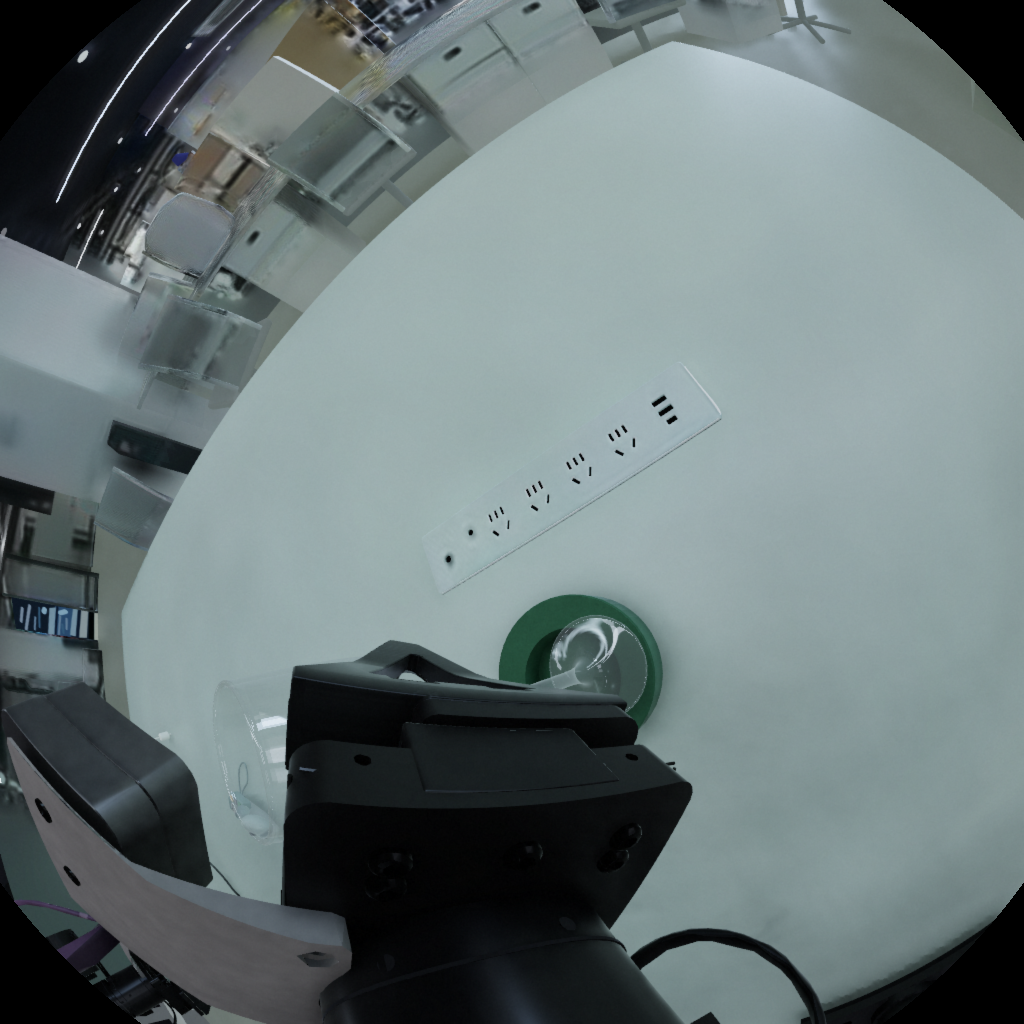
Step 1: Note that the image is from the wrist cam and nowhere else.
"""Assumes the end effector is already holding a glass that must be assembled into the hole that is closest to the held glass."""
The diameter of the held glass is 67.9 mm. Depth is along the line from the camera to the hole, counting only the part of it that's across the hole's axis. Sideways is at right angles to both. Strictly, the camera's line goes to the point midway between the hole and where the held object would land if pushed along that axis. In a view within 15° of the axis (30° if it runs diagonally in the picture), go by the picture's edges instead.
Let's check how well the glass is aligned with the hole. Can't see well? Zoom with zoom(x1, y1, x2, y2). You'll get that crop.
zoom(490, 520, 820, 850)
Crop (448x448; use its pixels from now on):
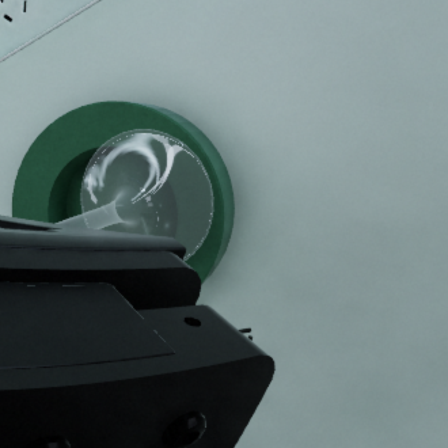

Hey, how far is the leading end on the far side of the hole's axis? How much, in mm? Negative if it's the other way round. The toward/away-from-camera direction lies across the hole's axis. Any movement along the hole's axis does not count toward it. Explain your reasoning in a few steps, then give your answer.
Leading end at (145, 200), hole at (109, 215)
Gap along the axis ≈ 25.7 mm
Pushed straight in, it lands at (162, 194)
Its miss has a component of 56.2 px to the near side
Scale that way ≈ 1.82 px/mm
Offset = 56.2 / 1.82 = 30.9 mm
Answer: -30.9

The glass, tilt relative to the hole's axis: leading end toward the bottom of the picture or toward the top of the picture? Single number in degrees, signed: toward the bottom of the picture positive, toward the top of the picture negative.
-1

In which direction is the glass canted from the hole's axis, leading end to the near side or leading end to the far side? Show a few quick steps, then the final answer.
If it were straight, the glass would be seen about 20° from end-on
It's seen about 28° from end-on
Its back end leans 28 - 20 = 8° to the far side, so its leading end points to the near side
Answer: near side
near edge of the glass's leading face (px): (209, 176)
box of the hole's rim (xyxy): [47, 145, 177, 281]
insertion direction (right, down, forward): [0.50, 0.20, 0.84]
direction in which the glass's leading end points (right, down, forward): [0.61, 0.13, 0.78]
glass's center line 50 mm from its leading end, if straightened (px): (103, 216)
